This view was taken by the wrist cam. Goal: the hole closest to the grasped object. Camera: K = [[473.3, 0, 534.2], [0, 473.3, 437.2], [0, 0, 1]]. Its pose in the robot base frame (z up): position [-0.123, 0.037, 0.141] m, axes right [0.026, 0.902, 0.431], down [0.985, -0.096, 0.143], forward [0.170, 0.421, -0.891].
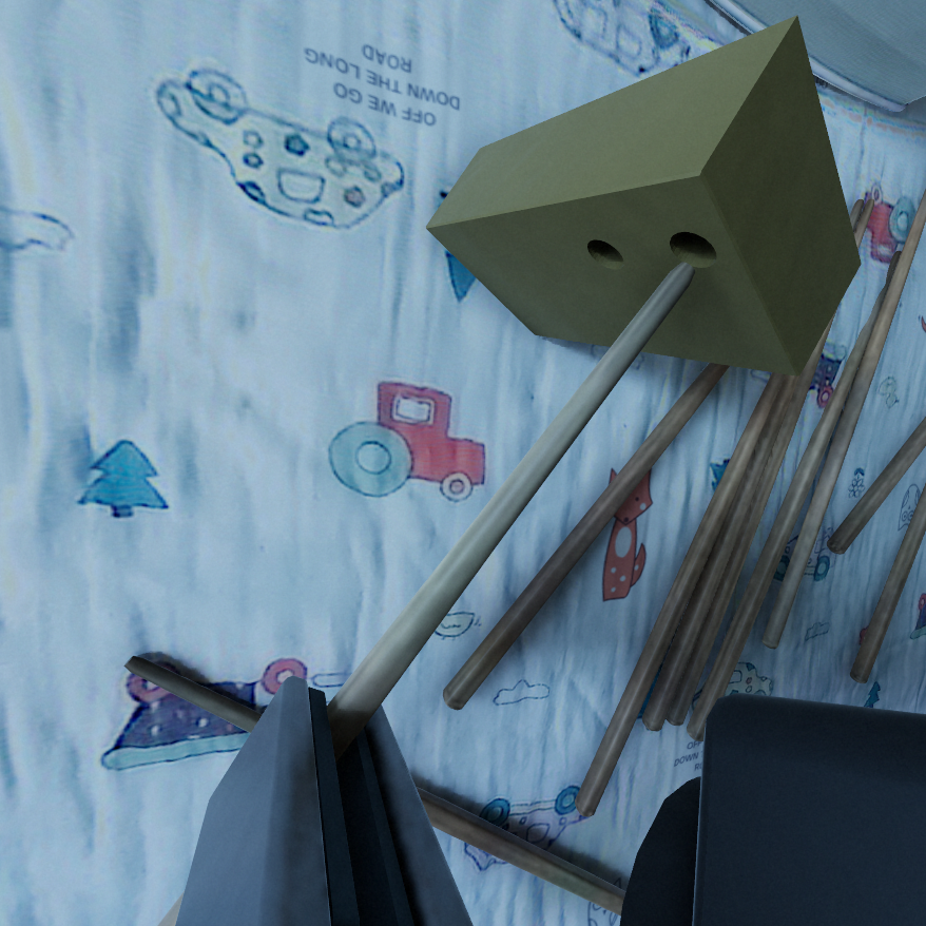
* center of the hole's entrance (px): (692, 250)
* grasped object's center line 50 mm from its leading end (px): (490, 526)
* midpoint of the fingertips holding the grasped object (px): (301, 752)
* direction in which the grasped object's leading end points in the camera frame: [0.60, -0.79, -0.07]
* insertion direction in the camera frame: [0.52, -0.85, 0.12]
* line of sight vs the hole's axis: 56°
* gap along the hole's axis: 0.0032 m
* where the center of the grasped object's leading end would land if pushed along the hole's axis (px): (698, 250)
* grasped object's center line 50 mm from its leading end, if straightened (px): (513, 557)
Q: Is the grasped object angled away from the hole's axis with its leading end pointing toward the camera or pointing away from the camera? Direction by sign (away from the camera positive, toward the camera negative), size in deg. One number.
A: -10
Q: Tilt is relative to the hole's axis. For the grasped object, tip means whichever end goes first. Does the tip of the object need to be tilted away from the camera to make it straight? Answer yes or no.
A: yes
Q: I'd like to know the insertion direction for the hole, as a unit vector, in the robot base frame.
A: [-0.80, 0.60, 0.00]
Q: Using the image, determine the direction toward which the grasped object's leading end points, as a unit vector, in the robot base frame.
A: [-0.78, 0.59, 0.21]
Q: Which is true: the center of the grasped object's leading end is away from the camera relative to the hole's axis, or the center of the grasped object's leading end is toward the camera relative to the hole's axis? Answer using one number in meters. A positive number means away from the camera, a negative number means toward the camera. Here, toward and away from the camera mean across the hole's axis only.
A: -0.0006
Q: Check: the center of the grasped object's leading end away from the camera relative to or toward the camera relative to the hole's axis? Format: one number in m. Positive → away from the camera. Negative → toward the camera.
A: -0.0006
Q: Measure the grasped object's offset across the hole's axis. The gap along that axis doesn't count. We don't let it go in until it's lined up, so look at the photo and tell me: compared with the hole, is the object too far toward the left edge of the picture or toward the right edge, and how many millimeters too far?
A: Toward the right edge, 0.8 mm
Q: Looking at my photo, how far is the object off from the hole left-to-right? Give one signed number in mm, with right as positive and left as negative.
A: +0.8 mm
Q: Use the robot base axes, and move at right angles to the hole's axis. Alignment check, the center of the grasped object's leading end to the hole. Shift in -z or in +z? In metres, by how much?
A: -z, 0.0009 m
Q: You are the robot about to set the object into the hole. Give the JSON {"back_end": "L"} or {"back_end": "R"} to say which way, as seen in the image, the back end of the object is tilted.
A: {"back_end": "L"}
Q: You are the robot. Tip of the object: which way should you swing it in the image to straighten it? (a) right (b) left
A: b
